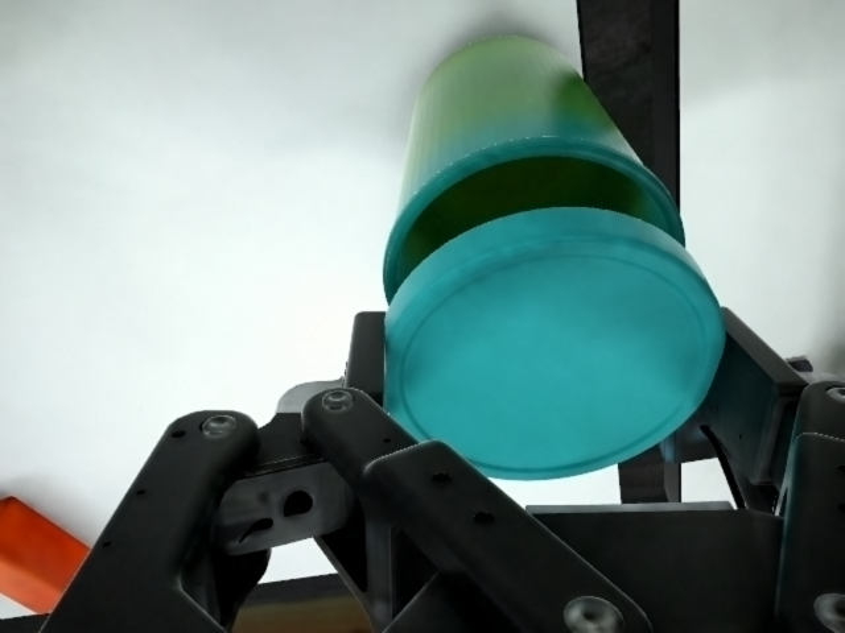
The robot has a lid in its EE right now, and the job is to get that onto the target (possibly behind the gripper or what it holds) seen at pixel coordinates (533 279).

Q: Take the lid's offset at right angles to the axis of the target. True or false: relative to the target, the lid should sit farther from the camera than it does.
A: False

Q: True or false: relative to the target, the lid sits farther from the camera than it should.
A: True

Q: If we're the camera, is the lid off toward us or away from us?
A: away from us
